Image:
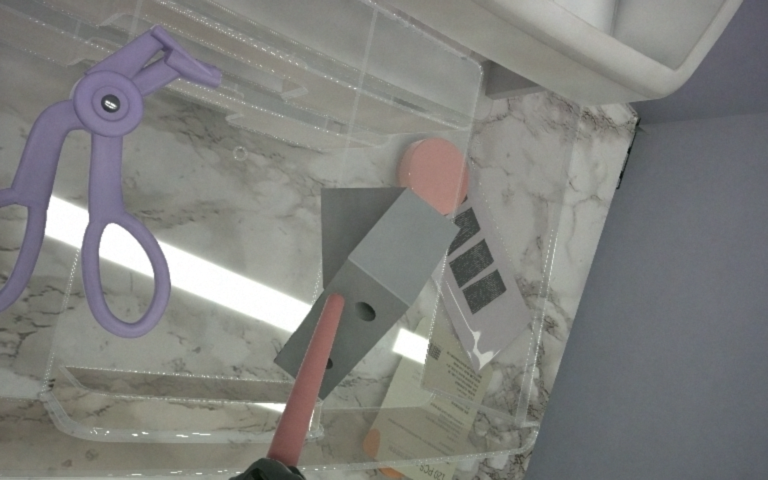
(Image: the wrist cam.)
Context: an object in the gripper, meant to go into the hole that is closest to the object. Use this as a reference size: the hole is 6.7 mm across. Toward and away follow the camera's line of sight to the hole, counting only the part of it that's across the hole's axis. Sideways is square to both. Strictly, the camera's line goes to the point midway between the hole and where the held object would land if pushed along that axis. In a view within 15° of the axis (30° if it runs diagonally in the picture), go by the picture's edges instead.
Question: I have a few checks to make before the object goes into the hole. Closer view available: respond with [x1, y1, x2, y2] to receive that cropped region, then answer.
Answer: [230, 240, 410, 420]
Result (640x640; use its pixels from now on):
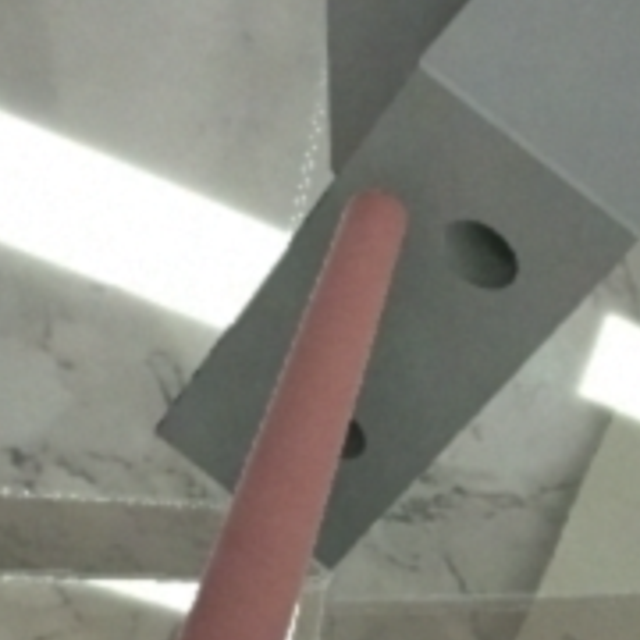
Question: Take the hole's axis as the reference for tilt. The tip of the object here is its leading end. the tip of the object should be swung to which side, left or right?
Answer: right
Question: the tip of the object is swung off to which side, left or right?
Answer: left
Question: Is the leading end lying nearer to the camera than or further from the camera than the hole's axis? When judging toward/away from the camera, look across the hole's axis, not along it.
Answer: Nearer
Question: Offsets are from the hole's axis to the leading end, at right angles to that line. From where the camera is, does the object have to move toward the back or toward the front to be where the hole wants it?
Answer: back
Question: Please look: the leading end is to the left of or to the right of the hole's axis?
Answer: Left
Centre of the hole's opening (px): (478, 255)
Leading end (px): (379, 206)
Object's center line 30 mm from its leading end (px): (268, 534)
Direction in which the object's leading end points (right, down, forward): [0.18, -0.63, 0.76]
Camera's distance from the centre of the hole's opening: 16.1 cm
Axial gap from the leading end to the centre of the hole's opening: 3 mm
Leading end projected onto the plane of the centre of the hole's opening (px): (398, 182)
